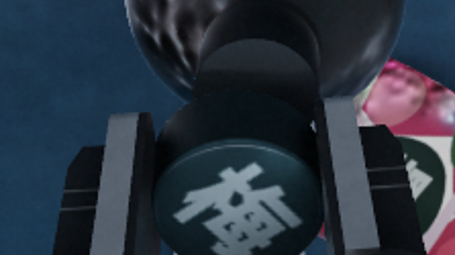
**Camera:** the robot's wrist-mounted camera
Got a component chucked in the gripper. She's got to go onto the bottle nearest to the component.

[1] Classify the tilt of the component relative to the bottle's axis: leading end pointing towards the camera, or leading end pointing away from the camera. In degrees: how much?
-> towards, 6 degrees

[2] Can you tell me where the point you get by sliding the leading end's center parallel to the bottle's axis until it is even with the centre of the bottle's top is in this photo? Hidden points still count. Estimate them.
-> (241, 121)

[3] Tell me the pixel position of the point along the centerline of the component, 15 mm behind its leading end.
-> (238, 212)

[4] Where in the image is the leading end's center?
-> (237, 157)

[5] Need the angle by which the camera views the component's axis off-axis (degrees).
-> 38 degrees

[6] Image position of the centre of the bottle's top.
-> (255, 96)

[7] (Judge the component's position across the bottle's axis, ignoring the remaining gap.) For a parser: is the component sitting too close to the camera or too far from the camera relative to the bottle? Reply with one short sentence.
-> It is too far from the camera.

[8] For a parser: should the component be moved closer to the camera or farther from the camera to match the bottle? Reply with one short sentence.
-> It should be moved closer to the camera.

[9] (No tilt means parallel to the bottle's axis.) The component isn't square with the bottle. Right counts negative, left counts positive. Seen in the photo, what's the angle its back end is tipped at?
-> -5°

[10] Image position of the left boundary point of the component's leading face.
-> (154, 152)

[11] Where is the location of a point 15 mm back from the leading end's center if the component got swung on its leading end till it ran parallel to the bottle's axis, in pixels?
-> (231, 204)
